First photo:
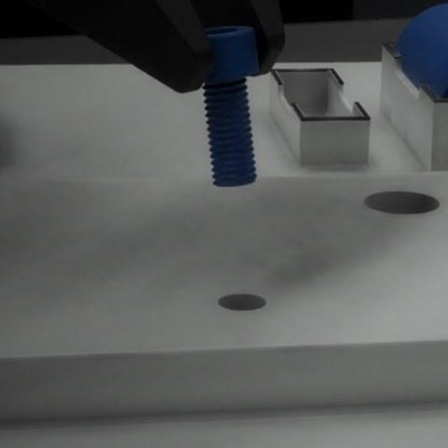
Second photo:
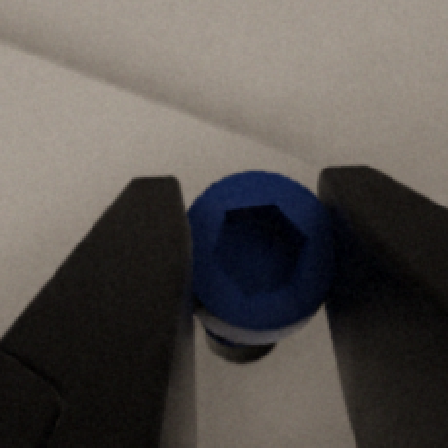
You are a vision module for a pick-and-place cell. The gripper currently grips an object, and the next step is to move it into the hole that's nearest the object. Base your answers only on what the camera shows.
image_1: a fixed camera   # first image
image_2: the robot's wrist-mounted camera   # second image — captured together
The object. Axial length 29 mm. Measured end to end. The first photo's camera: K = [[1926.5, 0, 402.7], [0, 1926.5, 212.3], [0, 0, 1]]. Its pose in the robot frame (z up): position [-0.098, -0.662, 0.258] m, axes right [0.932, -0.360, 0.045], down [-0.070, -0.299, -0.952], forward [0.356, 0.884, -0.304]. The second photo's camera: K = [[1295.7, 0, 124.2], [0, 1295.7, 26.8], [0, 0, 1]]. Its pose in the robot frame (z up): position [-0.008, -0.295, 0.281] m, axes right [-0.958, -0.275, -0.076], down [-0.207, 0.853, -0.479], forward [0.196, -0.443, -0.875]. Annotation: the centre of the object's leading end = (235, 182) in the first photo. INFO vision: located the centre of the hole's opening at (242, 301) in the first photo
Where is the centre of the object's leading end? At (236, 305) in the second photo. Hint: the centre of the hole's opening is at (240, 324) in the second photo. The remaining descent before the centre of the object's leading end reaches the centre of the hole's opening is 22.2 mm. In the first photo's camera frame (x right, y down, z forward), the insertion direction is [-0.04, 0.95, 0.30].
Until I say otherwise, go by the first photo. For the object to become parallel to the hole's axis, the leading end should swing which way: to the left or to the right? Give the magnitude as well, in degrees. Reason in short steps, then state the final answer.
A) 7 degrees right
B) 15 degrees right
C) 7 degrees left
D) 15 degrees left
Leading end at (235, 182)
20 mm back along its center line: (223, 76)
If it were straight, that would be at (237, 78)
The difference has a component of 13.2 px to the left
At about 5.46 px/mm, that's 13.2 / 5.46 = 2.4 mm
Its rear end leans asin(2.4 / 20) = 7° that way, so its leading end points to the right
Final answer: C

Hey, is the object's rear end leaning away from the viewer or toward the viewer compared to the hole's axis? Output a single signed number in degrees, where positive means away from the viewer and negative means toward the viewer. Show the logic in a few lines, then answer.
If it were straight, the object would be seen about 73° from end-on
It's seen about 78° from end-on
Its rear end leans 78 - 73 = 5° away from the viewer, so its leading end points toward the viewer
Final answer: 5

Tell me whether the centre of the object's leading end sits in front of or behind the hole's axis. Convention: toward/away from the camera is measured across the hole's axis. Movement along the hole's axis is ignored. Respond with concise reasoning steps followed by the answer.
The first photo: leading end at (235, 182), hole at (242, 301)
The second photo: leading end at (236, 305), hole at (240, 324)
Let g be the gap along the axis, d the offset away from the first photo's camera, and s the offset to the right in the first photo
s ≈ -1.8 mm
In the first photo it looks 22.2 mm out along the axis: 0.94 g + 0.35 d = 22.2
In the second photo it looks 1.9 mm out along the axis: 0.27 g - 0.83 d + 0.48 s = 1.9
Solving: g = 22.2 mm, d = 3.9 mm
Final answer: Behind
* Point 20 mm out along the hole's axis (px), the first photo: (244, 200)
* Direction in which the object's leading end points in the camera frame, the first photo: [0.08, 0.97, 0.24]
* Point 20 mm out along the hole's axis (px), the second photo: (241, 270)
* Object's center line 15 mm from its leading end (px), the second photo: (247, 278)
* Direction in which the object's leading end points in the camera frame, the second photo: [0.02, 0.36, 0.93]
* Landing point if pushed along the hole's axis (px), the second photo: (236, 361)
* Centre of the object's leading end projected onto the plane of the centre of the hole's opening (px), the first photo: (233, 294)

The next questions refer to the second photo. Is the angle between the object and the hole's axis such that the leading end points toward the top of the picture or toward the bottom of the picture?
Up
